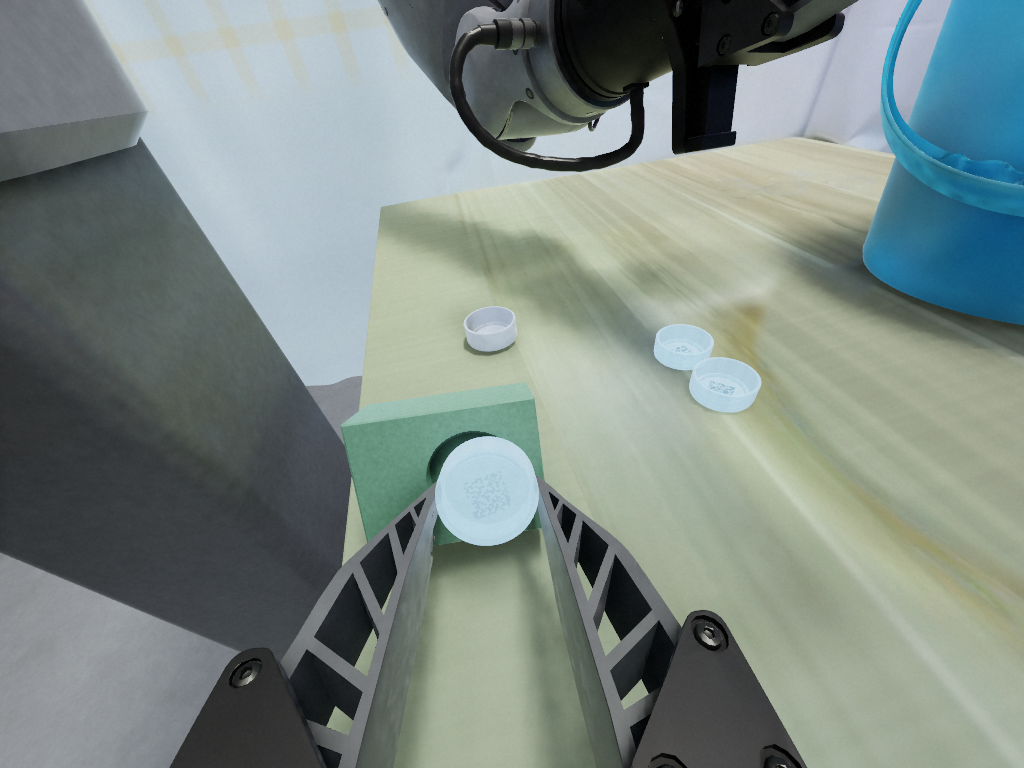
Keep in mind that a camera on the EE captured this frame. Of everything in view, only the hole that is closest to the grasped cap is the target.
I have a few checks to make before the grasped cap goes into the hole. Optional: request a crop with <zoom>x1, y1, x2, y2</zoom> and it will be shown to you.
<zoom>380, 390, 580, 590</zoom>
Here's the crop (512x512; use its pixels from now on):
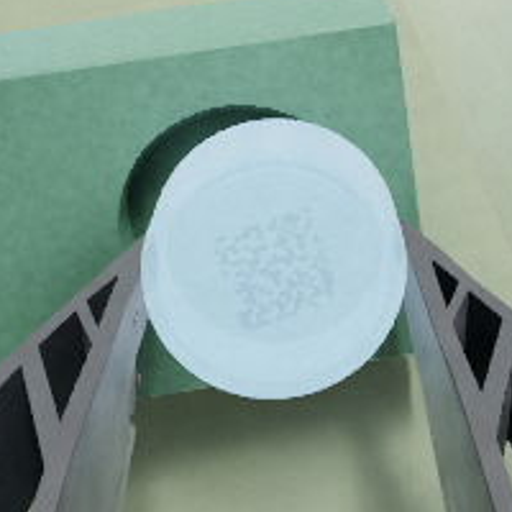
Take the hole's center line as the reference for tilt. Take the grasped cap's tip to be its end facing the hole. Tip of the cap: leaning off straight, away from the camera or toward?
Away
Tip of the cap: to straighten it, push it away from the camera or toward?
Toward
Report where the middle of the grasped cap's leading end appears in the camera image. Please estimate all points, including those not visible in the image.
x=275, y=237
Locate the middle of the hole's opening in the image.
x=240, y=220
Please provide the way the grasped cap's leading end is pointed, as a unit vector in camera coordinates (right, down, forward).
[-0.05, -0.12, 0.99]
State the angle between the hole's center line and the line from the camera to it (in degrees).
24°
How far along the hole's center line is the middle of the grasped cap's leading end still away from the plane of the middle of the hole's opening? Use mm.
5.3 mm
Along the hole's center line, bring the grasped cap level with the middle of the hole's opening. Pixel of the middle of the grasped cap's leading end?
x=275, y=220
